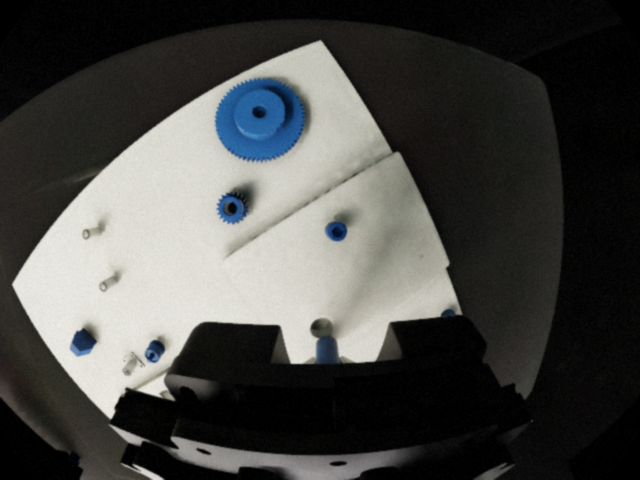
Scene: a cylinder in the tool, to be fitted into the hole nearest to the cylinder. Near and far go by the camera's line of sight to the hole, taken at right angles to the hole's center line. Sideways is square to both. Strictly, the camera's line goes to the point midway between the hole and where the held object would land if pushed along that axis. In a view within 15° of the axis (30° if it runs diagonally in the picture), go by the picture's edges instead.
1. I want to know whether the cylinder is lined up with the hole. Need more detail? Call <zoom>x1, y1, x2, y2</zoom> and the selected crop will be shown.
<zoom>270, 280, 370, 380</zoom>
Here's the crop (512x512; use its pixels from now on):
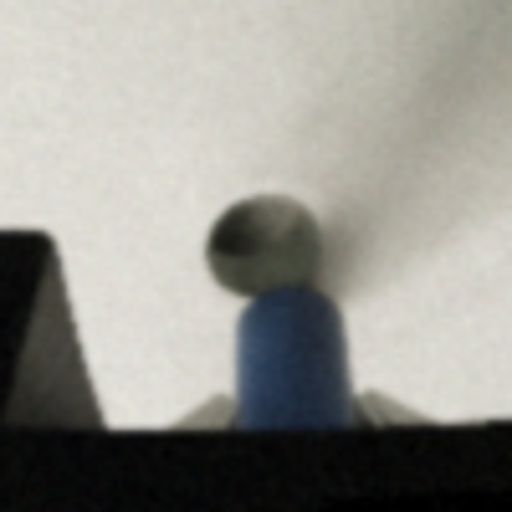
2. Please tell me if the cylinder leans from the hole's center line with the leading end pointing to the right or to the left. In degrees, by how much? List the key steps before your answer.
Leading end at [290, 330]
20 mm back along its center line: [294, 408]
If it were straight, that would be at [328, 405]
The difference has a component of 31.5 px to the left
At about 7.71 px/mm, that's 31.5 / 7.71 = 4.1 mm
Its rear end leans asin(4.1 / 20) = 12° that way, so its leading end points to the right
Final answer: 12 deg right
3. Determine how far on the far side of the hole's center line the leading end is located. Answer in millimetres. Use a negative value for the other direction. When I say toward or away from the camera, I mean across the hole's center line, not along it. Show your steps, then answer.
Leading end at [290, 330], hole at [264, 247]
Gap along the axis ≈ 7.9 mm
Pushed straight in, it lands at [277, 304]
Its miss has a component of 56.9 px further from the camera
Scale that way ≈ 5.72 px/mm
Offset = 56.9 / 5.72 = 9.9 mm
Final answer: 9.9
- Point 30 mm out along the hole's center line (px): [319, 352]
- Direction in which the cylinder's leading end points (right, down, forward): [0.00, -0.14, 0.99]
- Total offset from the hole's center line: 10.1 mm
